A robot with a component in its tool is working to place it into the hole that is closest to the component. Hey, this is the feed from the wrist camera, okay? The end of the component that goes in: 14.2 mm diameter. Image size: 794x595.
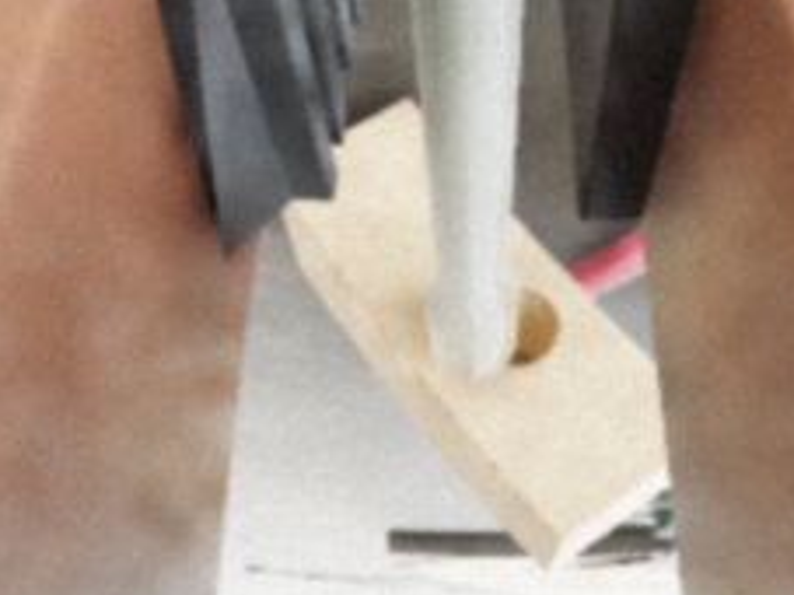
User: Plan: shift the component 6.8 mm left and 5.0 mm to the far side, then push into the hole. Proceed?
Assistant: No. That move goes the wrong way. Tilt the component's back end 2° to the far side, pivoting on its leading end. Move the component 6.8 mm right and 5.0 mm to the far side. Then guide it straight in.
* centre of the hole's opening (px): (512, 325)
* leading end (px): (473, 341)
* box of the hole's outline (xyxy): [465, 285, 559, 366]
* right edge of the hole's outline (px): (560, 325)
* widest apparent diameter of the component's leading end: 84 px
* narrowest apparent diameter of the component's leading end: 73 px
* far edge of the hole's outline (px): (512, 285)
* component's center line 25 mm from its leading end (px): (471, 293)
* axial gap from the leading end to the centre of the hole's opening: 4.7 mm
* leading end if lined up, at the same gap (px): (513, 316)
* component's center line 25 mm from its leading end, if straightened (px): (470, 288)
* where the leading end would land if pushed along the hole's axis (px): (473, 350)
